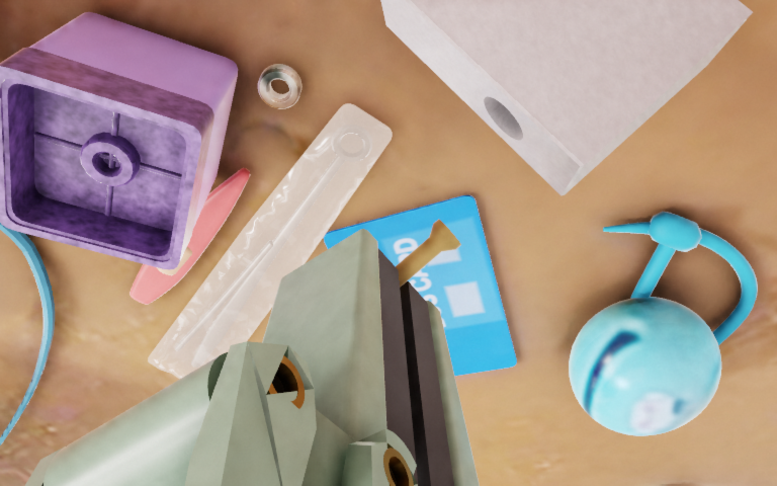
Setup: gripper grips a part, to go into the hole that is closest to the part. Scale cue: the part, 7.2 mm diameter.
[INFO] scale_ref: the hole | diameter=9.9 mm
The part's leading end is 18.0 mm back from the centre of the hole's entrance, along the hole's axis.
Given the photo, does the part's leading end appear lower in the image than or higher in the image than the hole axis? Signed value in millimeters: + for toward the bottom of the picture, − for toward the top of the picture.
9.3
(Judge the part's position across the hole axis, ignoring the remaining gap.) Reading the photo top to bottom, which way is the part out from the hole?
Toward the bottom
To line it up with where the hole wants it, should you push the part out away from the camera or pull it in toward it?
Pull in
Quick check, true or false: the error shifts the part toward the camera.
False
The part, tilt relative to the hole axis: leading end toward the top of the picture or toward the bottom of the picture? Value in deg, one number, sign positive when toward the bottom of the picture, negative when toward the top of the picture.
1
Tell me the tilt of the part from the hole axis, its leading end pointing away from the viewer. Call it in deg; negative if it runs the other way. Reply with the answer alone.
-3
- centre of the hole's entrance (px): (503, 118)
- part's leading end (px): (449, 232)
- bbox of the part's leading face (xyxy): [438, 218, 461, 245]
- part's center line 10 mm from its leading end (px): (413, 263)
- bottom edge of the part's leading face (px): (461, 245)
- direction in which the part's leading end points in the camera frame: [0.76, -0.65, -0.02]
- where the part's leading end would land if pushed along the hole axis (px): (513, 174)
